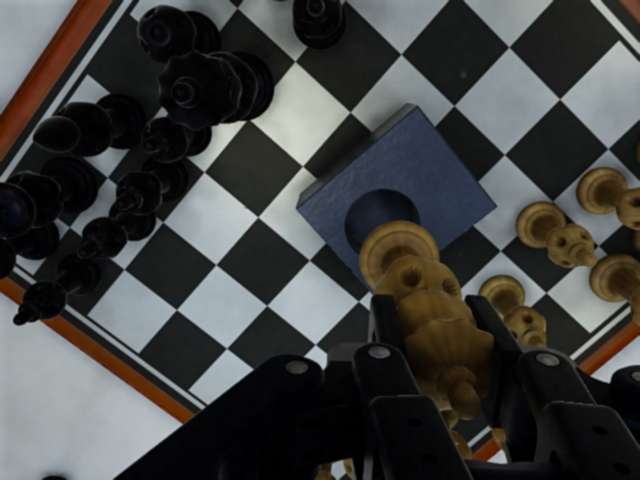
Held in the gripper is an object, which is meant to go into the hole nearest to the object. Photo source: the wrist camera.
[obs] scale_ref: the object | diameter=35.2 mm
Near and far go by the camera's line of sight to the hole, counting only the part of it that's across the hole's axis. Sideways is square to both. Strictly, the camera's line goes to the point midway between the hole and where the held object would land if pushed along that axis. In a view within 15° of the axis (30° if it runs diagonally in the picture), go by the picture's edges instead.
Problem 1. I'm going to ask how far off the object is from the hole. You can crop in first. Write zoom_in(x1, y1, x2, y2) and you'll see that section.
zoom_in(220, 90, 560, 430)
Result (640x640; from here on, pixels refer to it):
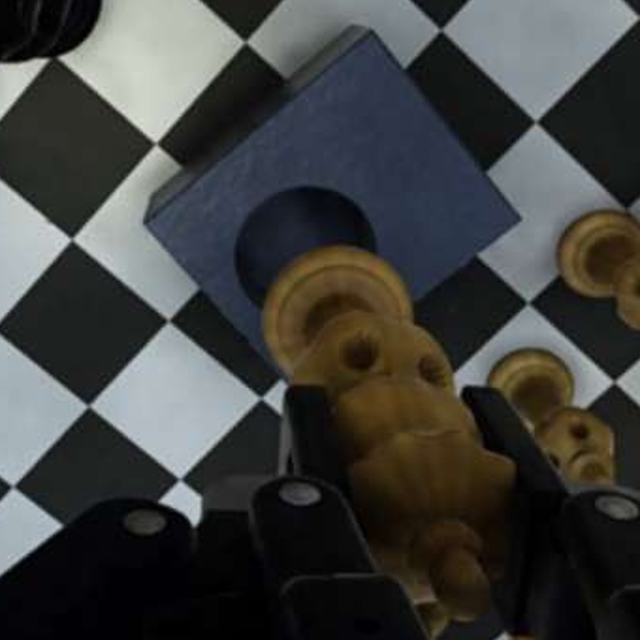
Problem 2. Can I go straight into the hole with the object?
Not yet. Move the object 1.9 mm to the left and 6.7 mm nearer to the camera. Then push it straight in.
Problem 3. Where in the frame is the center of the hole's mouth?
[305, 256]
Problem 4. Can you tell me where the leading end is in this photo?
[335, 315]
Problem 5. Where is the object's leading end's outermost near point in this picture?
[311, 249]
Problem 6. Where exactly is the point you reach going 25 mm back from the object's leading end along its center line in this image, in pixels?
[349, 350]
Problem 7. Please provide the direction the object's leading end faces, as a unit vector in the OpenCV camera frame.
[0.03, -0.26, 0.96]
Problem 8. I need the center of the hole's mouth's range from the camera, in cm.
26.7 cm
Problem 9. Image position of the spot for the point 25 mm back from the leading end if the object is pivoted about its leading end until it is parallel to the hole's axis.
[349, 353]
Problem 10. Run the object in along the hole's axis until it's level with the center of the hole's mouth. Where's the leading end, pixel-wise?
[320, 276]
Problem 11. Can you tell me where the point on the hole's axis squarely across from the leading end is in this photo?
[318, 293]
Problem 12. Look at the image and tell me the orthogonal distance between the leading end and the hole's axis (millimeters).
7.0
